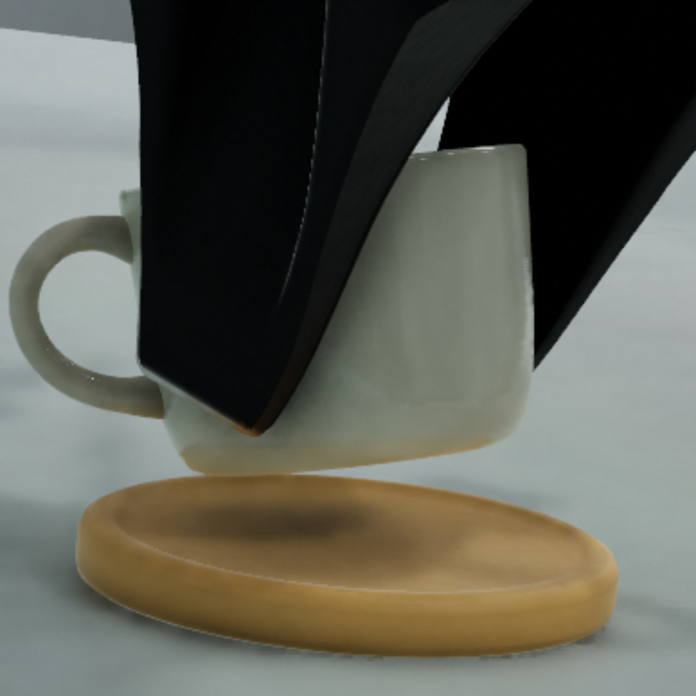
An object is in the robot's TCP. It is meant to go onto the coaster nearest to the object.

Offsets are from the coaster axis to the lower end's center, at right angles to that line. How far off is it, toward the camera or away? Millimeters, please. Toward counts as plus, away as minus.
-3.3 mm
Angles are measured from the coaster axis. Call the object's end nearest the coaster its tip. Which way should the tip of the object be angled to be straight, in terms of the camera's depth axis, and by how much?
Away from the camera, 8°
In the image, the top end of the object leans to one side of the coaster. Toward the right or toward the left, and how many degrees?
Toward the left, 10°
